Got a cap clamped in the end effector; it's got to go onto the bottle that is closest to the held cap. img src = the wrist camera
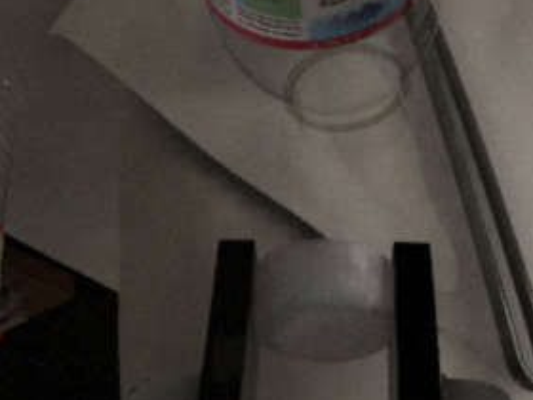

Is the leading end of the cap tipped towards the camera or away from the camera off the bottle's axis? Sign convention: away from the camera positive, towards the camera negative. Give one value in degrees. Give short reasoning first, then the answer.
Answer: If it were straight, the cap would be seen about 64° from end-on
It's seen about 58° from end-on
Its tail end leans 64 - 58 = 6° towards the camera, so its leading end points away from the camera
Answer: 6
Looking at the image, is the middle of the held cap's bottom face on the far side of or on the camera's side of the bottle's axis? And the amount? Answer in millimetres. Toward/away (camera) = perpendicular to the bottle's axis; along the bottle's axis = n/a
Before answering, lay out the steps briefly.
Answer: Leading end at [324, 280], bottle at [355, 128]
Gap along the axis ≈ 29.6 mm
Pushed straight on, it lands at [306, 157]
Its miss has a component of 19.8 px away from the camera
Scale that way ≈ 2.9 px/mm
Offset = 19.8 / 2.9 = 6.8 mm
Answer: far side, 6.8 mm
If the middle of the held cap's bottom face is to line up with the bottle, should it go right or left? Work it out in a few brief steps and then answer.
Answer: Leading end at [324, 280], bottle at [355, 128]
Gap along the axis ≈ 29.6 mm
Pushed straight on, it lands at [306, 157]
Its miss has a component of 53.6 px left
Scale that way ≈ 4.76 px/mm
Offset = 53.6 / 4.76 = 11.3 mm
Answer: right
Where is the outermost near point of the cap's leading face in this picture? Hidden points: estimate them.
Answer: [315, 237]
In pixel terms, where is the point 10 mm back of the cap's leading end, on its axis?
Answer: [324, 326]
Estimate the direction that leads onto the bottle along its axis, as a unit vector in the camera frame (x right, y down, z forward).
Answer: [-0.12, -0.84, 0.53]
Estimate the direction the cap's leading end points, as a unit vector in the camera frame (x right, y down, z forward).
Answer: [0.03, -0.80, 0.61]
